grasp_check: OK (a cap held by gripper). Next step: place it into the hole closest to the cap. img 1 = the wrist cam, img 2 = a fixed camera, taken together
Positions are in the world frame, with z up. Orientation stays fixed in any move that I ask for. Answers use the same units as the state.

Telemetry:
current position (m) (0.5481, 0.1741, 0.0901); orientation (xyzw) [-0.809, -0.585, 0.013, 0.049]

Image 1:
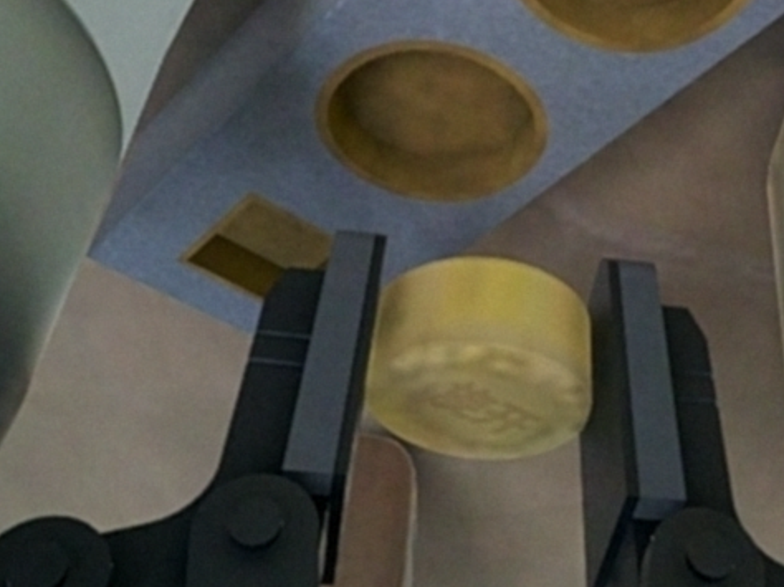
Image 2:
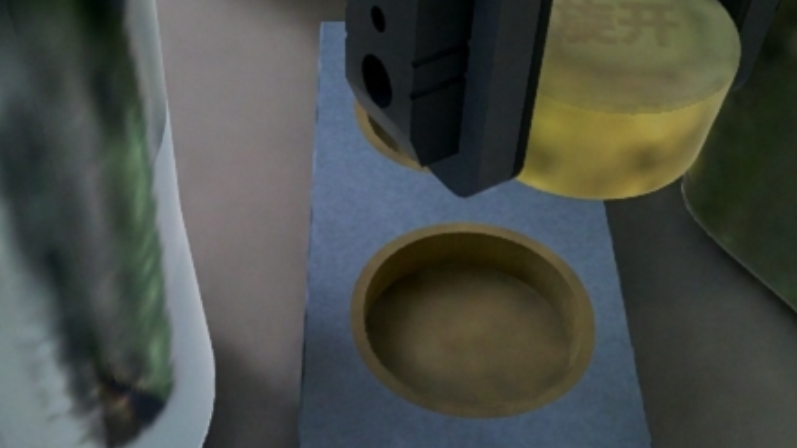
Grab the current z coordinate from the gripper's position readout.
0.0901 m
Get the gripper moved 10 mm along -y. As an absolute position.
(0.5481, 0.1641, 0.0901)
